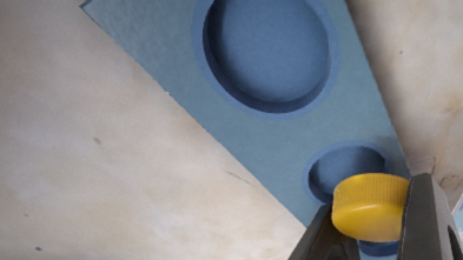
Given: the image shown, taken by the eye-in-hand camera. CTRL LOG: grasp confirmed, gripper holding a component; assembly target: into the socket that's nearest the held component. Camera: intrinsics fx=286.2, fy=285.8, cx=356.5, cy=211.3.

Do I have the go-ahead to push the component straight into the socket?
No. Tilt the component's rear end 17° right and 12° closer to the camera, pivoting on its leading end. Move the component 8.2 mm left and 3.2 mm farther from the camera. Then push it straight in.
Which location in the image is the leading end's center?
[377, 197]
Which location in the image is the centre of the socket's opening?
[349, 179]
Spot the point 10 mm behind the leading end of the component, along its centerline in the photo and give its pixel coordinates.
[376, 224]
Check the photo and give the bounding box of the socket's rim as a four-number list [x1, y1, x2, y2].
[307, 145, 388, 206]
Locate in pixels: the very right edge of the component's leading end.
[422, 197]
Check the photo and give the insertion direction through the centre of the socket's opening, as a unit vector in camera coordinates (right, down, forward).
[-0.17, -0.75, 0.64]
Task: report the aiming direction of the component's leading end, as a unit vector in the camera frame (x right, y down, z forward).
[0.08, -0.89, 0.44]
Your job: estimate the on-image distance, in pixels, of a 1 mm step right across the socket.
2.6
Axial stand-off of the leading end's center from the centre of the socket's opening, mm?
15.8 mm
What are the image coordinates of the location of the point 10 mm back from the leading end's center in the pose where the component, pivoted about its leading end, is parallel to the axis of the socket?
[384, 219]
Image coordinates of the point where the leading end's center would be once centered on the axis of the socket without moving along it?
[356, 209]
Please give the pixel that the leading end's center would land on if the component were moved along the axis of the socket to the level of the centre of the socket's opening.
[368, 167]
